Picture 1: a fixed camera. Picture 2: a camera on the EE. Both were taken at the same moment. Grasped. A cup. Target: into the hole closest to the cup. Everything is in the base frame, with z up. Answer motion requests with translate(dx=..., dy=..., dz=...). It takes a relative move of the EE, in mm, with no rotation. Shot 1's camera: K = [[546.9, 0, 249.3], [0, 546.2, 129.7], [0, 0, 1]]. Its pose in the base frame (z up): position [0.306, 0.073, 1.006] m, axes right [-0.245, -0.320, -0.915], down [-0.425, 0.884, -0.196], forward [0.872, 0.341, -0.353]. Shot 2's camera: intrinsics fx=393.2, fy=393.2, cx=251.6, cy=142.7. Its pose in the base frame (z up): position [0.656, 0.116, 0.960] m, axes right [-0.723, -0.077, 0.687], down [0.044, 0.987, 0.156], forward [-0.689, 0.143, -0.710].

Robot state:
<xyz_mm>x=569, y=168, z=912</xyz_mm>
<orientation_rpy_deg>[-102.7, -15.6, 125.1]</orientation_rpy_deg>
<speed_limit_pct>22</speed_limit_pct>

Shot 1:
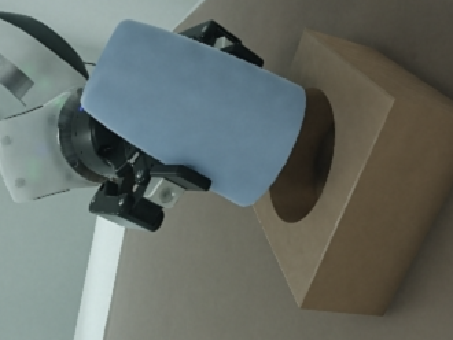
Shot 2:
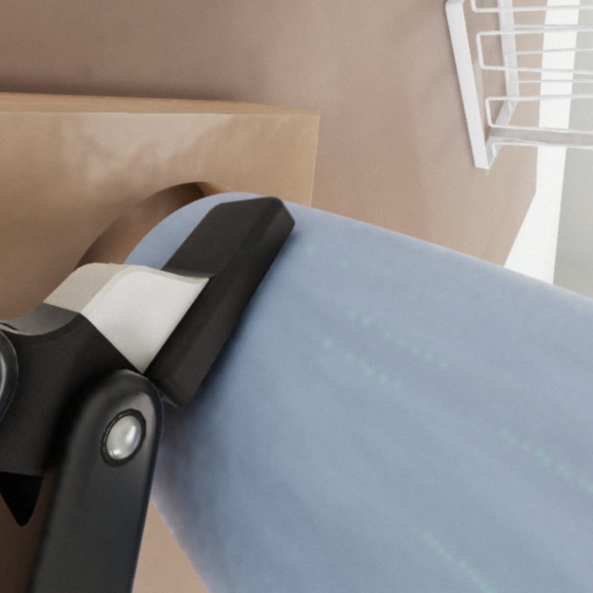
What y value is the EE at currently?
168 mm
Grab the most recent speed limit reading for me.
22%
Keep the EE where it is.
translate(dx=0, dy=0, dz=0)
